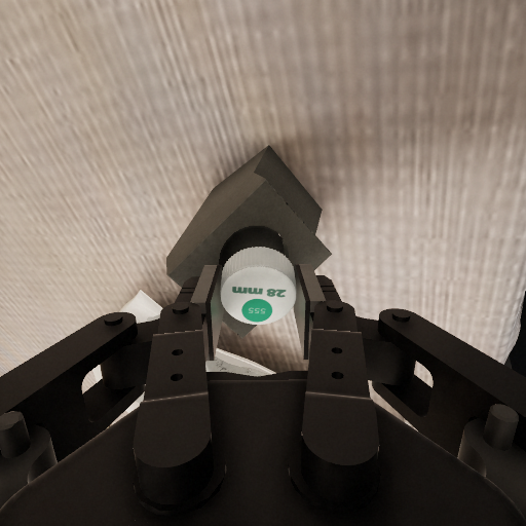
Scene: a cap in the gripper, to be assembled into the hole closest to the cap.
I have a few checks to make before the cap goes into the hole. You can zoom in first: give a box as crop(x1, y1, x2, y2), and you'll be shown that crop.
crop(180, 200, 310, 330)
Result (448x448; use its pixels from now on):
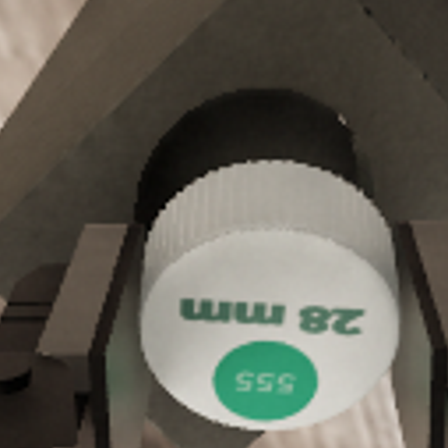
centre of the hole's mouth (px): x=257, y=208
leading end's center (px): x=269, y=267
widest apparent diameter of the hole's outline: 245 px
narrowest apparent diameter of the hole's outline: 226 px
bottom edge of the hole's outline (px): x=258, y=321
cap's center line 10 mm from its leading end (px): x=270, y=317
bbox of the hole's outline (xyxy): [135, 87, 373, 321]
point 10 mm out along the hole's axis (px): x=274, y=233
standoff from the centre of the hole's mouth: 15.2 mm
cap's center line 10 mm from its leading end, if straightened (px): x=289, y=298
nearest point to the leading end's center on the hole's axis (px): x=283, y=248
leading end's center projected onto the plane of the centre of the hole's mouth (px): x=244, y=225
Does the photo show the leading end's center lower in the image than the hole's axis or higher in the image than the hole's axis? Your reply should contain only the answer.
lower
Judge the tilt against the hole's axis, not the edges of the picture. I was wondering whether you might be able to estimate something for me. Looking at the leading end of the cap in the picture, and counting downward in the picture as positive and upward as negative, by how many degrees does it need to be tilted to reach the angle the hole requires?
+14°
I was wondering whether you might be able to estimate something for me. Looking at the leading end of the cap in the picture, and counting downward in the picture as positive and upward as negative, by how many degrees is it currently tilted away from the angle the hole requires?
-14°
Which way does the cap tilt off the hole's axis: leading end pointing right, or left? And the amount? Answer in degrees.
12° right
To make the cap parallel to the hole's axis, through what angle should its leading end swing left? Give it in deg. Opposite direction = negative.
12
